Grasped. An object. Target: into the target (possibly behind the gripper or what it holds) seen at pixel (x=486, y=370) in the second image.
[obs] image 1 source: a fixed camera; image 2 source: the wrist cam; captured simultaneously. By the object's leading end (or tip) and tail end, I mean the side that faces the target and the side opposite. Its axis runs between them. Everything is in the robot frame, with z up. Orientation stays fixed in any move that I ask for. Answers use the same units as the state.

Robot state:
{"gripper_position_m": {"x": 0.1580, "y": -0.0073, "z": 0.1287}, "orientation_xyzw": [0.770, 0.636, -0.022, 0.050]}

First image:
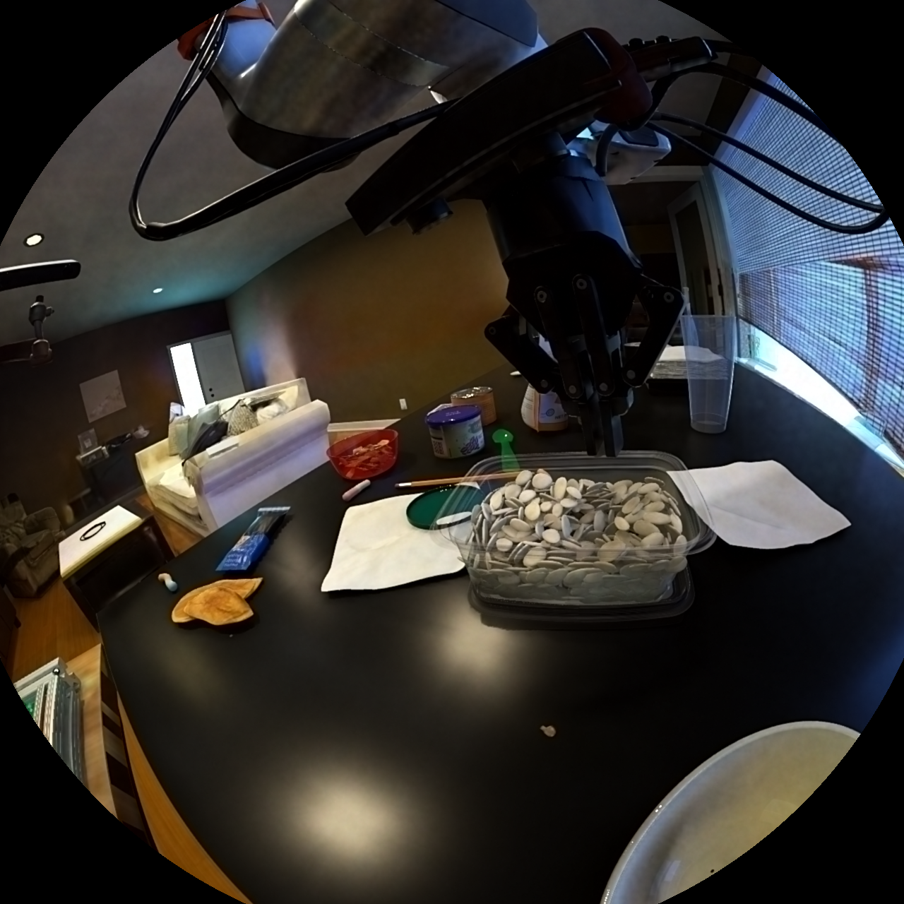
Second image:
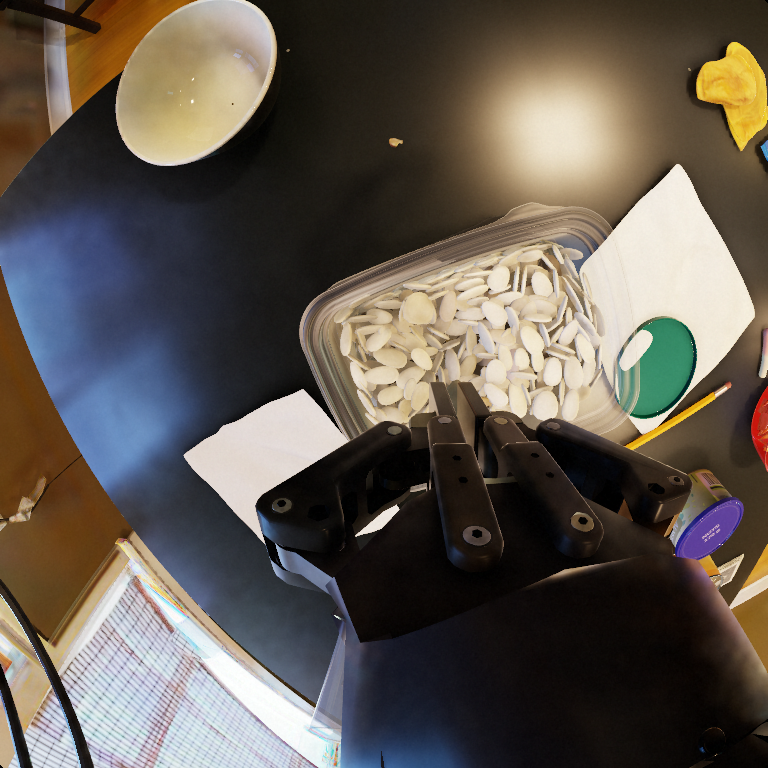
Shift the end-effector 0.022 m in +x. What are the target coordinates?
{"x": 0.1800, "y": -0.0073, "z": 0.1287}
